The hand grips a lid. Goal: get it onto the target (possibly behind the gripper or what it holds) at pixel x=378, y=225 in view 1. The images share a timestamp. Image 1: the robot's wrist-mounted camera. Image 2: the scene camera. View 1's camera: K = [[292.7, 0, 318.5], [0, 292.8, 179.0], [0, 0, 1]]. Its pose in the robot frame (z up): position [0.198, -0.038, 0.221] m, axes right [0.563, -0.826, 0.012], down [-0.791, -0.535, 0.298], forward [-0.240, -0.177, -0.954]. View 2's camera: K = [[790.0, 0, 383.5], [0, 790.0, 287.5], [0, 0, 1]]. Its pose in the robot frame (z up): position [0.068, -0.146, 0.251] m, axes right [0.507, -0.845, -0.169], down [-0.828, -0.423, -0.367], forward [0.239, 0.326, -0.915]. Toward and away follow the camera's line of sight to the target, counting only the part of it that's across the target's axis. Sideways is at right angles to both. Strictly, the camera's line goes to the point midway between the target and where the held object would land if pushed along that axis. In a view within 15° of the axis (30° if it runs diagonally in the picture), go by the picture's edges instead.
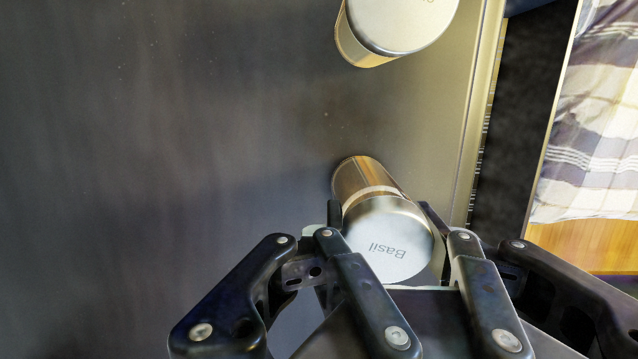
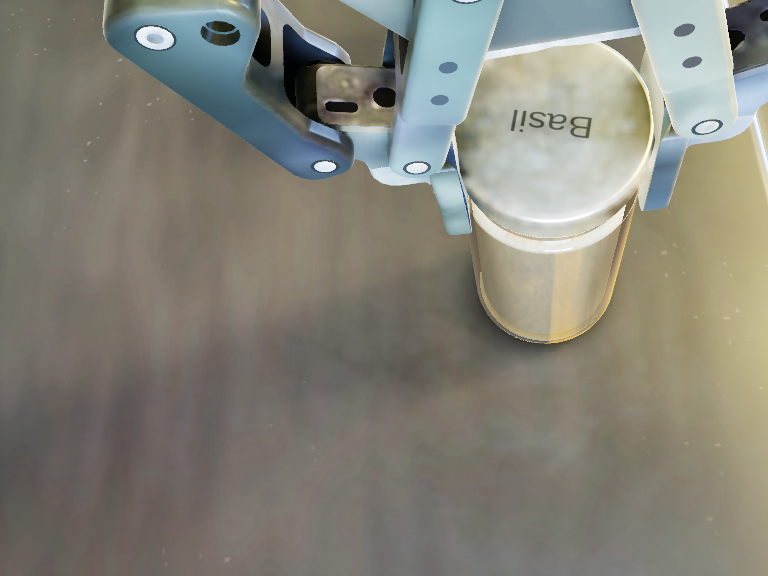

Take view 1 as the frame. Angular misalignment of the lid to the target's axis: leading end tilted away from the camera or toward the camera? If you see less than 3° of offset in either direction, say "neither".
toward
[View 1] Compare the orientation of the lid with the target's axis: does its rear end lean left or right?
left
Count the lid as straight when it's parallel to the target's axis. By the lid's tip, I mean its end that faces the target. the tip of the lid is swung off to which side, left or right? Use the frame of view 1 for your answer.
right
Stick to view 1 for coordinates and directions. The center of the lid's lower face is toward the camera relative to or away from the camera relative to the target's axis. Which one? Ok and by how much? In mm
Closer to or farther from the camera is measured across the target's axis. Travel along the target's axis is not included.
0.2 mm toward
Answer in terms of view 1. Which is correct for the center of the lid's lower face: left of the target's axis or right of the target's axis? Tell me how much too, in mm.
0.3 mm right
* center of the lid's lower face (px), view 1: (382, 232)
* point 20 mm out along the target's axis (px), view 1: (387, 244)
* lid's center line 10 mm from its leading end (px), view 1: (385, 245)
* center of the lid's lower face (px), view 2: (550, 147)
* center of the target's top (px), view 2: (548, 168)
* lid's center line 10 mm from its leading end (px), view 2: (550, 131)
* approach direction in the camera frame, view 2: [0.17, 0.37, 0.91]
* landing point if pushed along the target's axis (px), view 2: (549, 166)
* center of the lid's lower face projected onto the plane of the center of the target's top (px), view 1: (378, 224)
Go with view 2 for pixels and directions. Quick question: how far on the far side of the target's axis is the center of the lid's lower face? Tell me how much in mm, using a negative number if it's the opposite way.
0.4
